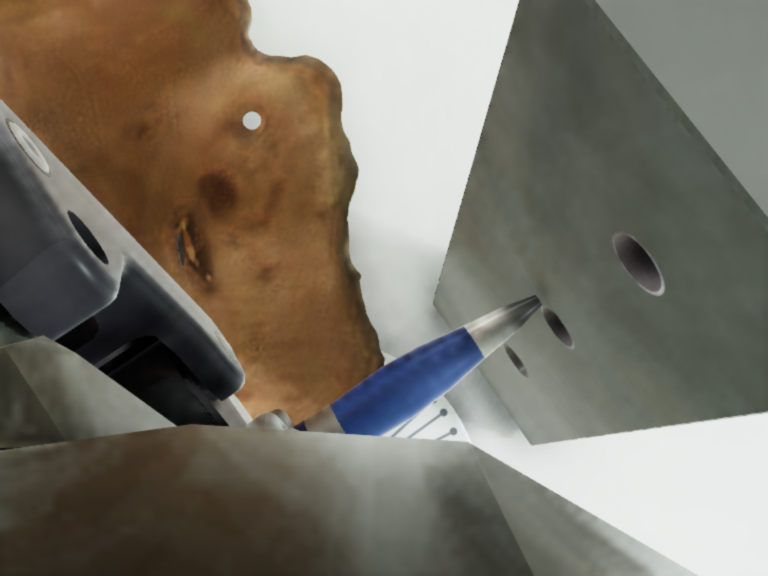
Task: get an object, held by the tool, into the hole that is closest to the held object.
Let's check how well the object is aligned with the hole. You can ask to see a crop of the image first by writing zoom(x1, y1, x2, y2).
zoom(420, 170, 660, 410)
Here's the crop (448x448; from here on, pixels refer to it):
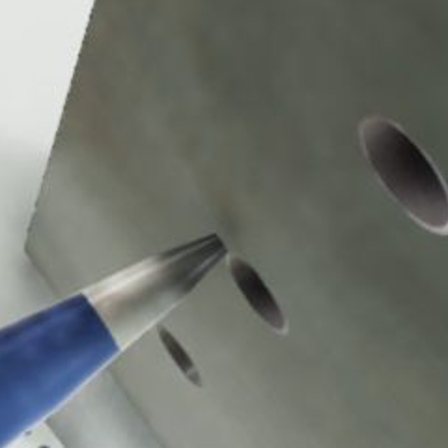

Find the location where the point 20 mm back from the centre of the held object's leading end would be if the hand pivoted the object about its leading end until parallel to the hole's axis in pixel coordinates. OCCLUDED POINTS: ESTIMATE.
[63, 348]

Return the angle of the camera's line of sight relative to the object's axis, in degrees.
82°

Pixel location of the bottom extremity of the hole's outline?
[282, 330]

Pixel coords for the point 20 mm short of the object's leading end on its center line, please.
[60, 347]

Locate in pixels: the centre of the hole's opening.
[256, 293]

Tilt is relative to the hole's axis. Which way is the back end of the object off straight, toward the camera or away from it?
Away from the camera, by 7°.

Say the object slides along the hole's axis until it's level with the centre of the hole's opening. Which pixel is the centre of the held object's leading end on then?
[231, 235]

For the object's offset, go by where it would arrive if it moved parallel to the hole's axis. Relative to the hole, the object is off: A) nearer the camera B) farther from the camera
A

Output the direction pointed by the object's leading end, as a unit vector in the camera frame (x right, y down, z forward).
[0.84, -0.55, -0.01]

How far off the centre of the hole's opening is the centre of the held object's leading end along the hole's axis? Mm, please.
1.4 mm

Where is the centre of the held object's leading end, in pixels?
[221, 242]

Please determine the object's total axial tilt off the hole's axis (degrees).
7°
